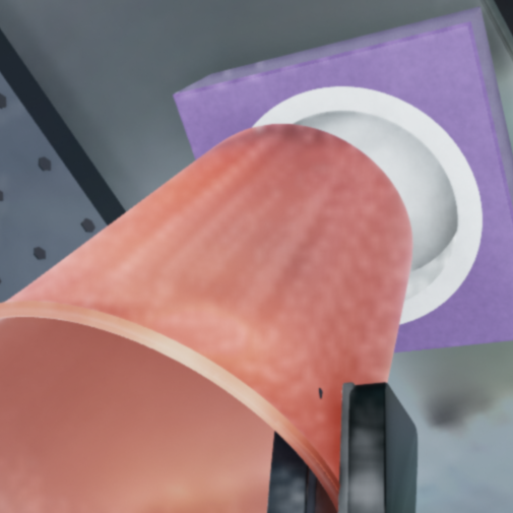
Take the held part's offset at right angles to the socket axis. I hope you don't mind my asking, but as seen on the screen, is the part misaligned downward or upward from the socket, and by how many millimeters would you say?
Upward, 10 mm
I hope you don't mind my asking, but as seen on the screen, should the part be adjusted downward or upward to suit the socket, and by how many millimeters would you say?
Downward, 10 mm
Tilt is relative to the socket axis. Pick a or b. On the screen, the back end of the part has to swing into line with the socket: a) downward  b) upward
b
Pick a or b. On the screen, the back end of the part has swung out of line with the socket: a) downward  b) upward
a
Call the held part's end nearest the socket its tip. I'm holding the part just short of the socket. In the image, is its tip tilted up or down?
Up
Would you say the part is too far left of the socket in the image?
Yes
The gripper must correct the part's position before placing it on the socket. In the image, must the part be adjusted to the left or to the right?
To the right
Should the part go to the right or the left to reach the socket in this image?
The right
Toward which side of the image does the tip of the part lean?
Right
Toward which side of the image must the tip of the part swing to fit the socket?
Left
